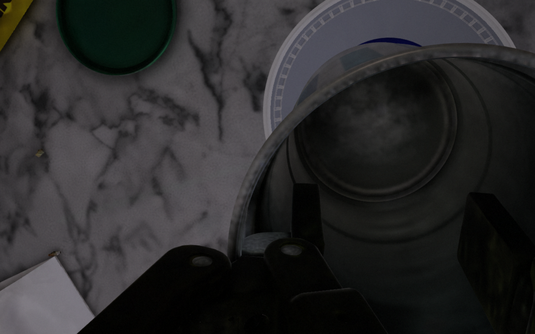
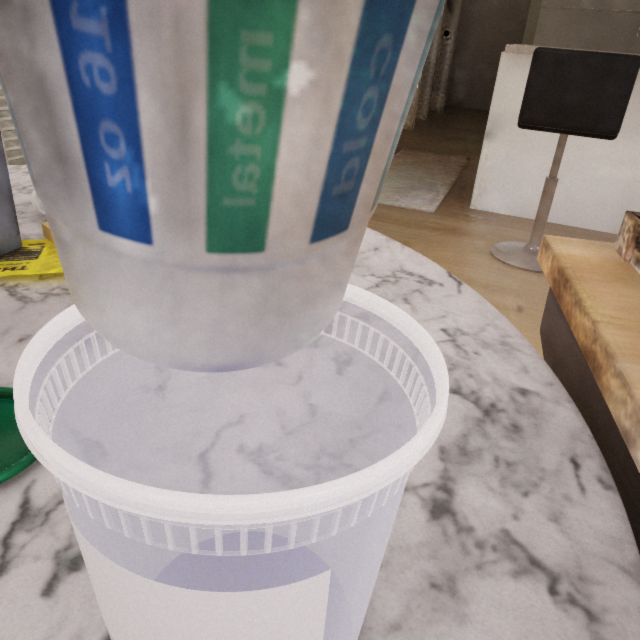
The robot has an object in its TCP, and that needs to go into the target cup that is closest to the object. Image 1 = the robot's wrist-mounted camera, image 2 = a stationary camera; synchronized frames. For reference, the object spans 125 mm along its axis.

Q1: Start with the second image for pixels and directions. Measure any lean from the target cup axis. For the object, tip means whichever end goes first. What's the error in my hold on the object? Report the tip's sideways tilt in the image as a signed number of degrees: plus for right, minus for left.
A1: -2°
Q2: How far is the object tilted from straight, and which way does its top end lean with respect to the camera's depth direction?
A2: 14 degrees, top end toward the camera
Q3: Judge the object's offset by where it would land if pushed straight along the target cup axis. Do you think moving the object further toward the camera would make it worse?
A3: Yes
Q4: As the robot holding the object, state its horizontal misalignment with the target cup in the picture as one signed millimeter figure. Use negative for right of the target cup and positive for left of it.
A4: +8 mm
